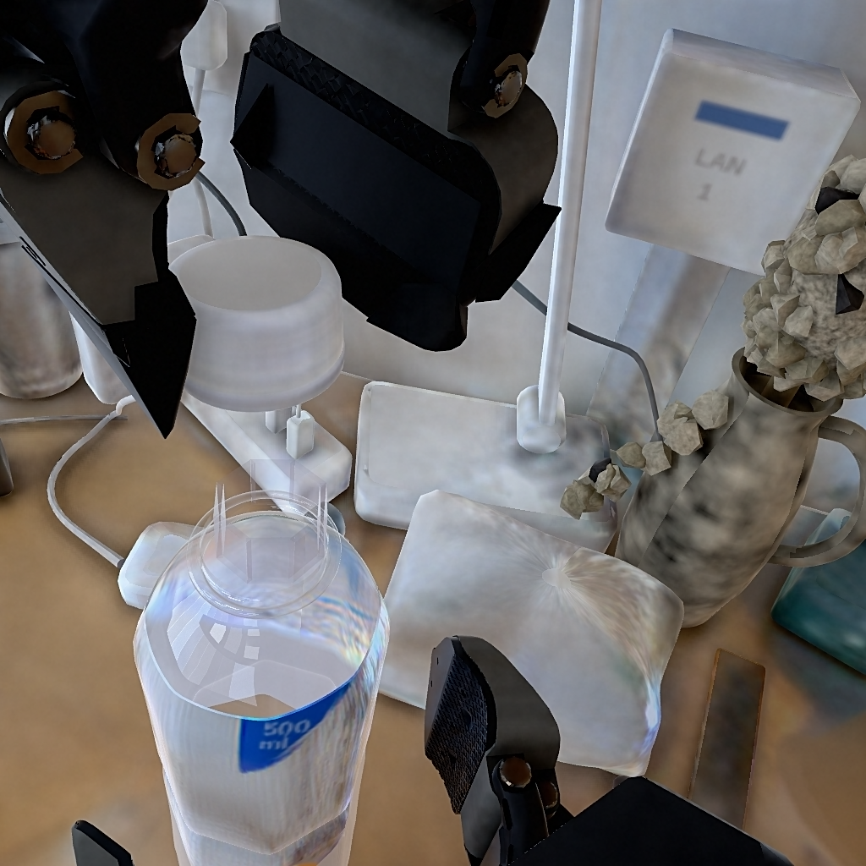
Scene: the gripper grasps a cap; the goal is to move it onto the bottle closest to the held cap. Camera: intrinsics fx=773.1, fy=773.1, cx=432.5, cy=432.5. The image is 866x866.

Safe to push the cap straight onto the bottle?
No. Swing the cap's back end 4° to the right and 3° toward the viewer, pivoting on its leading end. Move the cap 2.1 mm to the right and 2.3 mm toward the viewer. Then guide it straight on.
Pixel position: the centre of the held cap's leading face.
[260, 359]
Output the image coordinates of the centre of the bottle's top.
[271, 499]
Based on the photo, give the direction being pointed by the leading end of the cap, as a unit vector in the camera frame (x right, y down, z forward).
[-0.07, 0.75, 0.66]
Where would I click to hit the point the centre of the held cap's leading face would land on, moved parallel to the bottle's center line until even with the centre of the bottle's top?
[261, 490]
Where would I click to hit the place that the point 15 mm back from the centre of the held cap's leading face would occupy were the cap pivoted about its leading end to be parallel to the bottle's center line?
[259, 288]
